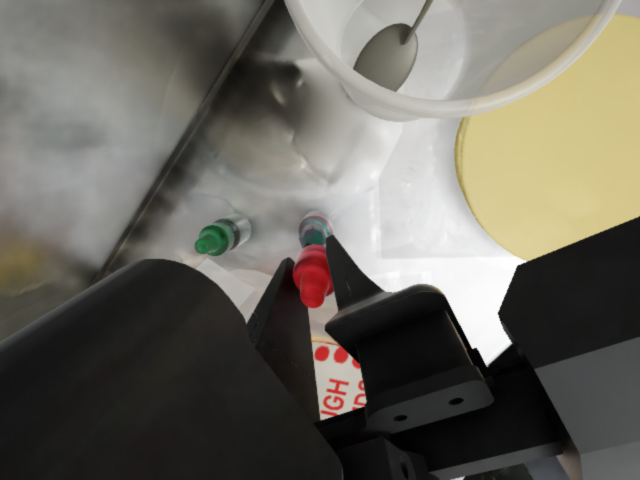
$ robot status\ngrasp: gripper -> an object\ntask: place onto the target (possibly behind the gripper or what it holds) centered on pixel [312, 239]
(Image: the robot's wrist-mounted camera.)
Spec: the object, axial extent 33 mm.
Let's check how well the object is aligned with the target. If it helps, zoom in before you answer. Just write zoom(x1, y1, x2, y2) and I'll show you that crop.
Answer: zoom(250, 210, 390, 350)
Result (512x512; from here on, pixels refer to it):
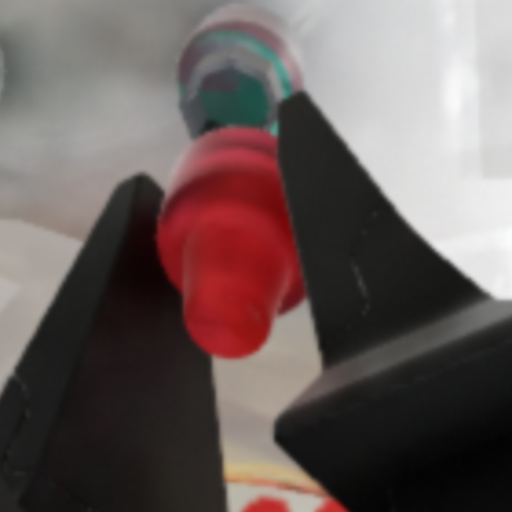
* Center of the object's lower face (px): [248, 196]
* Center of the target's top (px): [229, 108]
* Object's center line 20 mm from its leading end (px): [231, 268]
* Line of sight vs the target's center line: 14 deg
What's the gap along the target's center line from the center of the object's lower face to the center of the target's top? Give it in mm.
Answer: Unclear when looking along the axis: probably 20 to 39 mm. A side view would help.
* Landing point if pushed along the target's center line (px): [266, 136]
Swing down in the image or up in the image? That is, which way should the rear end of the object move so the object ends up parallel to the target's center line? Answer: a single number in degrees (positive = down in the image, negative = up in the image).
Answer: -9
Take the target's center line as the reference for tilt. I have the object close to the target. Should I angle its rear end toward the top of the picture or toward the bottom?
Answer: Top
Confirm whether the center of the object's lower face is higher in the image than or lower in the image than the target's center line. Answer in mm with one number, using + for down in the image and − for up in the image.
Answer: 4.7
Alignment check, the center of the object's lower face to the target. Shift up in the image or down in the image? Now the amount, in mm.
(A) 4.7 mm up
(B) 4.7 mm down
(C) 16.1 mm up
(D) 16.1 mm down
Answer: A
